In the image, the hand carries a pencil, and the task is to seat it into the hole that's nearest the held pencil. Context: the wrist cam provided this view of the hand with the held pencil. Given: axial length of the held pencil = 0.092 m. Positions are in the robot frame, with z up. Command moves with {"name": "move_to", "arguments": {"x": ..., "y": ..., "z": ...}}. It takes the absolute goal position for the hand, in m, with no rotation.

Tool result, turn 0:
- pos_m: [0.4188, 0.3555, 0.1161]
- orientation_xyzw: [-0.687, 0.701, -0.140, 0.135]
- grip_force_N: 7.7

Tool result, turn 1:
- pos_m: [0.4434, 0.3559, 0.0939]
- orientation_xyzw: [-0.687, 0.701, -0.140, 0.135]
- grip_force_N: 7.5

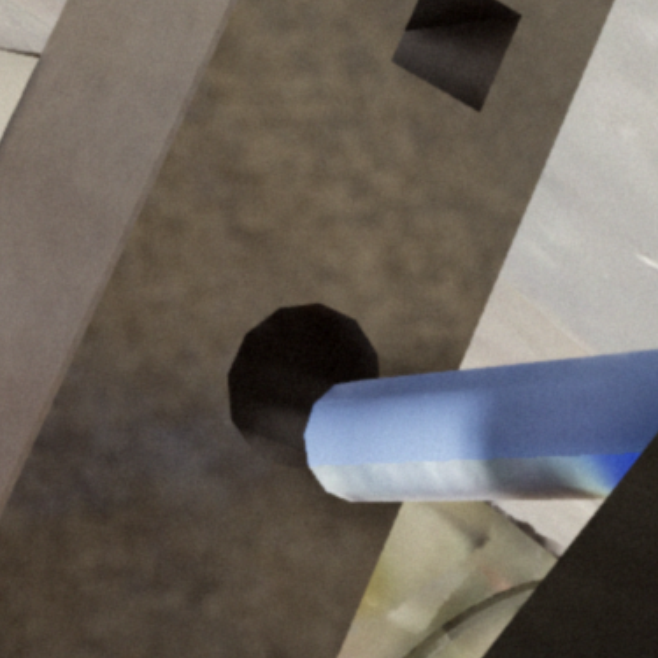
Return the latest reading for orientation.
[-0.687, 0.701, -0.140, 0.135]

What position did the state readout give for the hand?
[0.4434, 0.3559, 0.0939]
